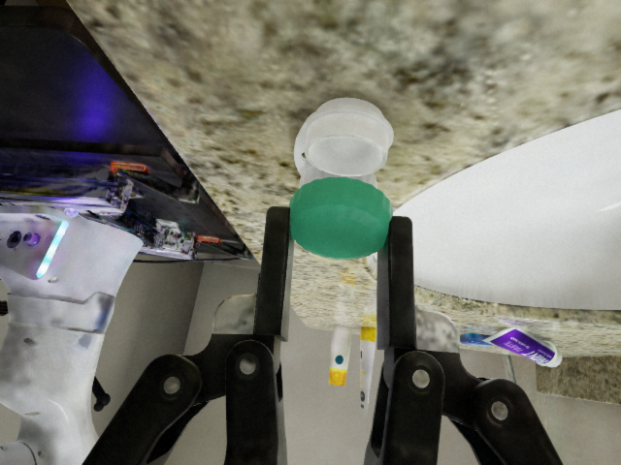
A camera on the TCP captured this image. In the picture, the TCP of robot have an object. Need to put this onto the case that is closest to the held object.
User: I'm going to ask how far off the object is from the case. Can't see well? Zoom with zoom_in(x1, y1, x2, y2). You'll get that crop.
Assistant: zoom_in(270, 80, 450, 260)
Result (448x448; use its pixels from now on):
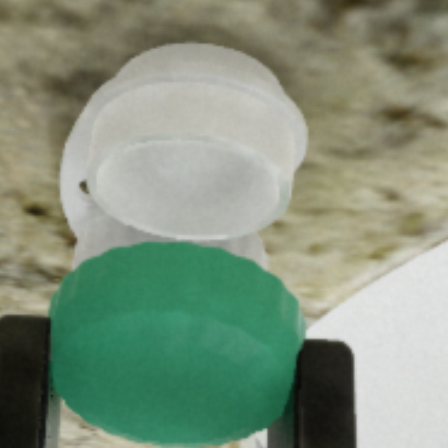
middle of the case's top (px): [186, 192]
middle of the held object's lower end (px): [175, 327]
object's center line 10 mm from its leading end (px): [168, 394]
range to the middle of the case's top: 12.8 cm
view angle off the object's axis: 52 degrees
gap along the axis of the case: 0.0191 m
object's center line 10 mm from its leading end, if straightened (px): [166, 403]
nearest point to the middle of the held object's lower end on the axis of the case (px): [170, 327]
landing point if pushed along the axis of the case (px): [191, 192]
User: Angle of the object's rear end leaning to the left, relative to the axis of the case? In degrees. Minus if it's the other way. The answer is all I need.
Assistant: -1
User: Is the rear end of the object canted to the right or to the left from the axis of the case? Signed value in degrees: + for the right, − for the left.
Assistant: 1
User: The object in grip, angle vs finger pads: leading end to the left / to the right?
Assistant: right
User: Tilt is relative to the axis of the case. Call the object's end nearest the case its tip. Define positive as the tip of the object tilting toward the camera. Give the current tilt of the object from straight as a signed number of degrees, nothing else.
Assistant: -15
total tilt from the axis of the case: 15 degrees
